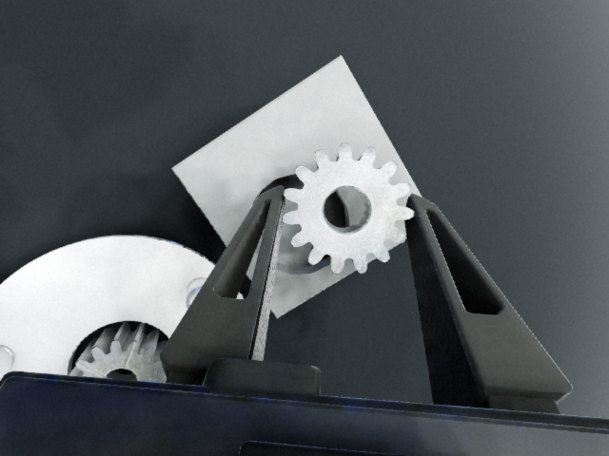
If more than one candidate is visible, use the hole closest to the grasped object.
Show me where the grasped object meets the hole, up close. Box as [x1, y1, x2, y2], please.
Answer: [180, 50, 460, 330]
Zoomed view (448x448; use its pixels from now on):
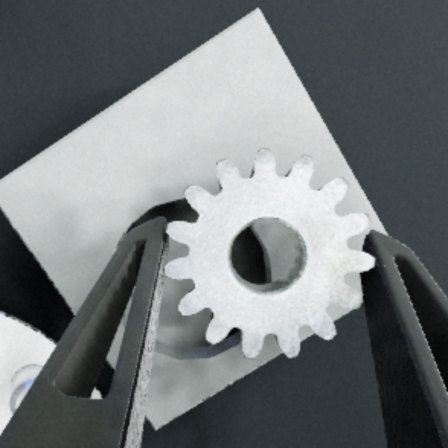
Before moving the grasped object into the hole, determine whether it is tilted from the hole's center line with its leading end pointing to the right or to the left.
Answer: Right
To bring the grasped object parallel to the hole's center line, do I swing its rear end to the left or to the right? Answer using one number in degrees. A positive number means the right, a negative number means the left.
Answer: +5
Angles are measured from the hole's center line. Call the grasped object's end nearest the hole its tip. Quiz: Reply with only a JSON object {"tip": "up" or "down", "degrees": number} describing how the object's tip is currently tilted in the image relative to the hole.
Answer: {"tip": "down", "degrees": 6}
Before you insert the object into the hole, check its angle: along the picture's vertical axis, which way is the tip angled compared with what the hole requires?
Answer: Down
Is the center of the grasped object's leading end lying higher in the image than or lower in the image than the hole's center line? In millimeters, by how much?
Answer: 9.4 mm higher
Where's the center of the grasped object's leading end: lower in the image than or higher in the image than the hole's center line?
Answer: Higher
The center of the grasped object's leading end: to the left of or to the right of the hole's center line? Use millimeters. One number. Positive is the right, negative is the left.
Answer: +17.1
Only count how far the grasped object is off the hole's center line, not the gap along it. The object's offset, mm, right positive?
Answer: 17.1 mm
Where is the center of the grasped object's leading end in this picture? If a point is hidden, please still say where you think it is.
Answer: x=260, y=254
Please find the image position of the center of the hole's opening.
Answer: x=190, y=281
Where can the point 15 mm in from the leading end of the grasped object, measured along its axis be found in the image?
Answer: x=264, y=255
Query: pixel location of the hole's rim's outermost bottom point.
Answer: x=190, y=360
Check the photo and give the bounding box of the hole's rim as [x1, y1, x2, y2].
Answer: [108, 198, 271, 359]
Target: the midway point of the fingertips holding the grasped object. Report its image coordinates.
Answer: x=265, y=235
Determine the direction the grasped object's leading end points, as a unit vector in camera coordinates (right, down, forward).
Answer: [0.06, -0.07, 1.00]
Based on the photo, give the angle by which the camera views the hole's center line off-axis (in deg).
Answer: 10
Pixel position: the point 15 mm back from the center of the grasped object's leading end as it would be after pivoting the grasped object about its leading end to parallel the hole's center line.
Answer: x=269, y=262
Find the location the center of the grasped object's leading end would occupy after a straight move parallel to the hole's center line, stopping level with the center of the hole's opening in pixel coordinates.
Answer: x=252, y=247
